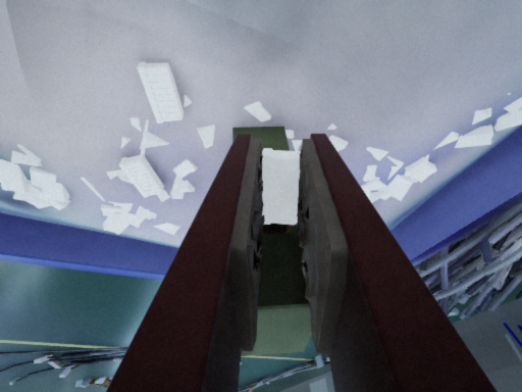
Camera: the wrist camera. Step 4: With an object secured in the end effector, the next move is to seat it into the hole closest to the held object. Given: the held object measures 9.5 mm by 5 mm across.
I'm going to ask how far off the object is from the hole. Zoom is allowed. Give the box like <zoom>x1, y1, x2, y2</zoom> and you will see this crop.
<zoom>200, 120, 350, 270</zoom>
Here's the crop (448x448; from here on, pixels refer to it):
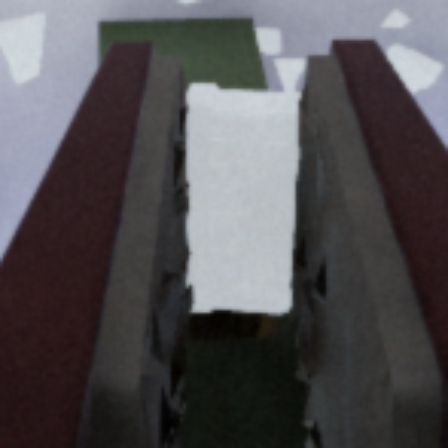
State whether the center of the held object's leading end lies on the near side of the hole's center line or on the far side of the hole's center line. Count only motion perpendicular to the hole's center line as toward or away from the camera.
far side
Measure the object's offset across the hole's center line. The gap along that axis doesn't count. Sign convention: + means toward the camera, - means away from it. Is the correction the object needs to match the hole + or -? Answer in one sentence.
The correction is +.
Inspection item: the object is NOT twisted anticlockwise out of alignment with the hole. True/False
True
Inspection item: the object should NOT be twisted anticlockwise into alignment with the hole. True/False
False
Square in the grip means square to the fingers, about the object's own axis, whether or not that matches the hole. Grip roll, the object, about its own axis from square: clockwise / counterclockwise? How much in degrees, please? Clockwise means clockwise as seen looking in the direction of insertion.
7° clockwise
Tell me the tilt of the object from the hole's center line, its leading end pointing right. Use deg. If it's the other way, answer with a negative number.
4
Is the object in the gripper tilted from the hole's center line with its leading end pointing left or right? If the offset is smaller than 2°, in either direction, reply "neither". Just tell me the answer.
right
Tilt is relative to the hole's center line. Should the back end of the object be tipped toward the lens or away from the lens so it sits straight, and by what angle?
Toward the lens, 15°
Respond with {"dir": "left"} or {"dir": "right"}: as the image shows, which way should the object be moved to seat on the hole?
{"dir": "left"}
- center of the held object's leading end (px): (240, 301)
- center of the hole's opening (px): (214, 313)
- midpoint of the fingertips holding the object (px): (240, 177)
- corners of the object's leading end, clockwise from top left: (194, 281), (293, 289), (290, 321), (186, 313)
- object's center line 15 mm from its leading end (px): (242, 156)
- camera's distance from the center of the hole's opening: 8.0 cm
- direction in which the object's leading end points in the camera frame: [0.02, 0.85, 0.52]
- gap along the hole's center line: 1 mm
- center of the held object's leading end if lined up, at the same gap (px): (215, 305)
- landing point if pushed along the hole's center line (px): (239, 309)
